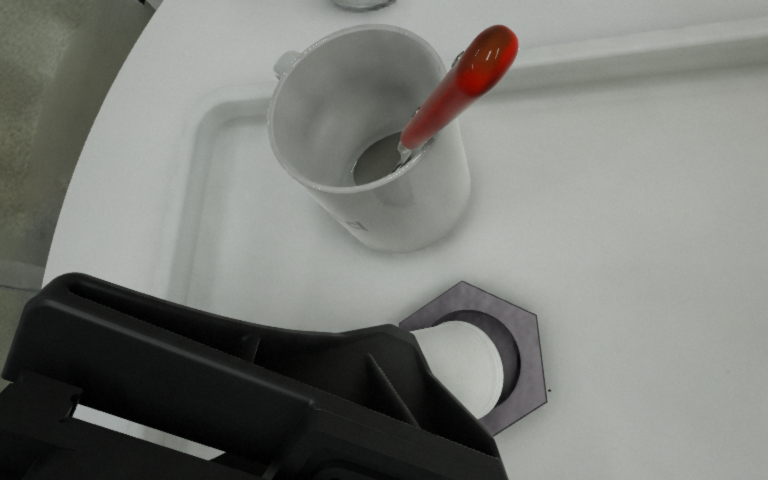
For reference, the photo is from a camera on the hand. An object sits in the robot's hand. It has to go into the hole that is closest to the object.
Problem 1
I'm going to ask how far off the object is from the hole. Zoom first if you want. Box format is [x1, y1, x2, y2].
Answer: [390, 230, 640, 480]
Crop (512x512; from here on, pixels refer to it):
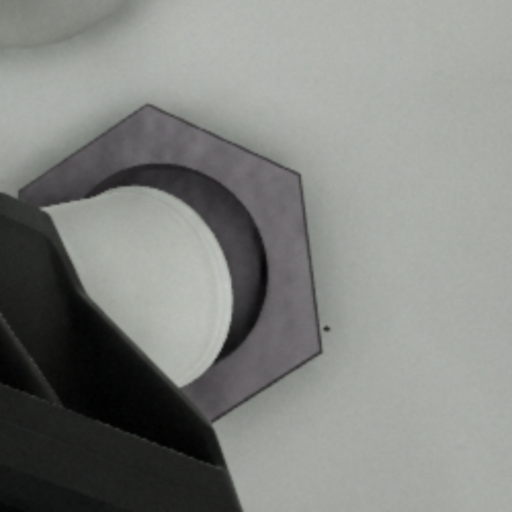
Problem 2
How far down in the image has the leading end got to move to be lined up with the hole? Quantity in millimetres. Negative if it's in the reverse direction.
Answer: -4.6
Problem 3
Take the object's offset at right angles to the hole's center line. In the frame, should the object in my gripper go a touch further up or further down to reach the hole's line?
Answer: up
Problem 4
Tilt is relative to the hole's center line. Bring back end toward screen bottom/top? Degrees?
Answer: Toward screen top, 6°
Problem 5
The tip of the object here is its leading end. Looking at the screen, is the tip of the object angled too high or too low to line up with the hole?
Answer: Too high
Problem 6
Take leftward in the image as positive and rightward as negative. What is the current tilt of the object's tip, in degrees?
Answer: -25°
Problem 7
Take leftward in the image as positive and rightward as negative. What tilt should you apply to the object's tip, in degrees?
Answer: 25°
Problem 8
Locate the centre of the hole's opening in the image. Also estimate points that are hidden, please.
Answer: (160, 266)
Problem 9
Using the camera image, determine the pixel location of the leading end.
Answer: (141, 286)
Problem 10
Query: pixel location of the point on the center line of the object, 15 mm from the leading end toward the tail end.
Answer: (105, 294)
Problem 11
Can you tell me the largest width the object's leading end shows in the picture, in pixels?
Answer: 208
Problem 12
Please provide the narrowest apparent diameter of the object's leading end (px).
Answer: 168
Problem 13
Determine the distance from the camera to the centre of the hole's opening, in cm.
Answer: 24.2 cm
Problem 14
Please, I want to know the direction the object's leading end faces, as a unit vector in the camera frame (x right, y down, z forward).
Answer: [0.65, 0.10, 0.75]
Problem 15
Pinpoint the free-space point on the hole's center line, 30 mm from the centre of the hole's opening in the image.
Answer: (146, 264)
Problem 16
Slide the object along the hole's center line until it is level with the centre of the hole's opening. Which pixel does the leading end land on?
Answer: (148, 286)
